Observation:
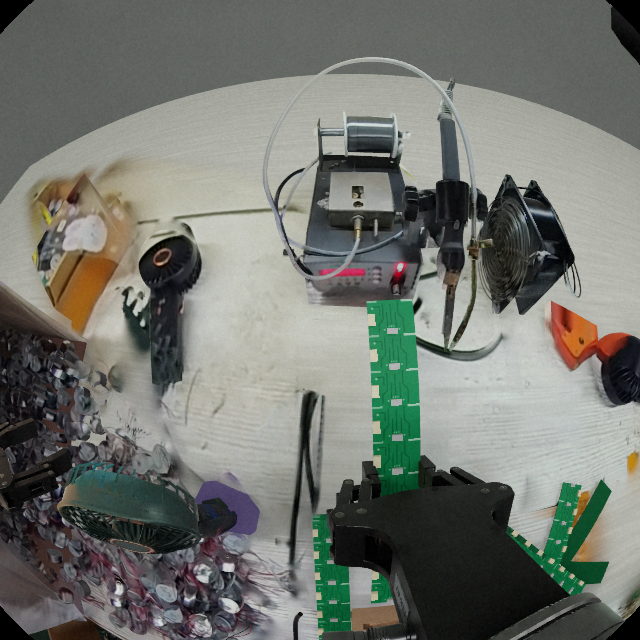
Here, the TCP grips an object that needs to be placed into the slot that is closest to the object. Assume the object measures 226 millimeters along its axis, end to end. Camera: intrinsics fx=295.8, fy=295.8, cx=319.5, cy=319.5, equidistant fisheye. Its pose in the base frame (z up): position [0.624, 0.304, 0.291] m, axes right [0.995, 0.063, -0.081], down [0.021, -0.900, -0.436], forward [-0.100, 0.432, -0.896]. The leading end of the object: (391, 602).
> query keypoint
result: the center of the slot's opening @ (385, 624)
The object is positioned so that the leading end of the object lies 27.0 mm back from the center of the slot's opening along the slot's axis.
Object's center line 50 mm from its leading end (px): (394, 553)
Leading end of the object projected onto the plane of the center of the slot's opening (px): (390, 623)
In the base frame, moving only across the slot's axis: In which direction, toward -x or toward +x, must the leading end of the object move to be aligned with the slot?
-x
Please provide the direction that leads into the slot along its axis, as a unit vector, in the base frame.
[0.10, -0.97, -0.24]
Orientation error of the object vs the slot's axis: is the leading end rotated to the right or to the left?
Left
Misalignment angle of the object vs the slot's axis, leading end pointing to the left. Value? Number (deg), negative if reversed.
1.6
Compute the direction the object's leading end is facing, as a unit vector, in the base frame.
[0.08, -0.97, -0.25]
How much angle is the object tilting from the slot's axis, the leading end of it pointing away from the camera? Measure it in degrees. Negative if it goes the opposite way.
0.4
